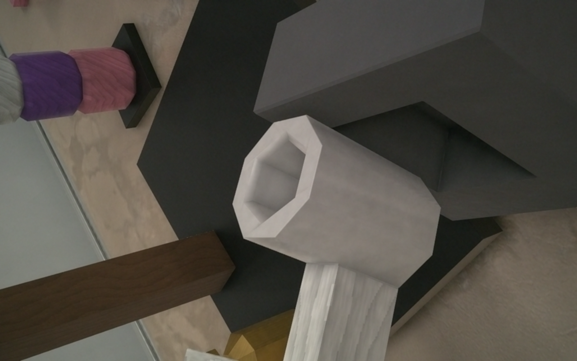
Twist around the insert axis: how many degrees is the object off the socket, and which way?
2°, clockwise
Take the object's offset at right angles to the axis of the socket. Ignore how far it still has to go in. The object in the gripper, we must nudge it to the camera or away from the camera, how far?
Away from the camera, 4 mm.
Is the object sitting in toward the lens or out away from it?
in
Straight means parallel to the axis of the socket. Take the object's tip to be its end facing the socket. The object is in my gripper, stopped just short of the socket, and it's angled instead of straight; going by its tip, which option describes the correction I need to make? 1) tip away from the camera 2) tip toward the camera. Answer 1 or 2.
1
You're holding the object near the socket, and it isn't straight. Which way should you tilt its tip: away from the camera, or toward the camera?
away
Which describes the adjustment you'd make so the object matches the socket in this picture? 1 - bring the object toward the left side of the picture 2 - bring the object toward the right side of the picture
2
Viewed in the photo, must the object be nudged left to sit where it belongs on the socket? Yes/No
No
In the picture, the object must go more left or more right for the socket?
More right
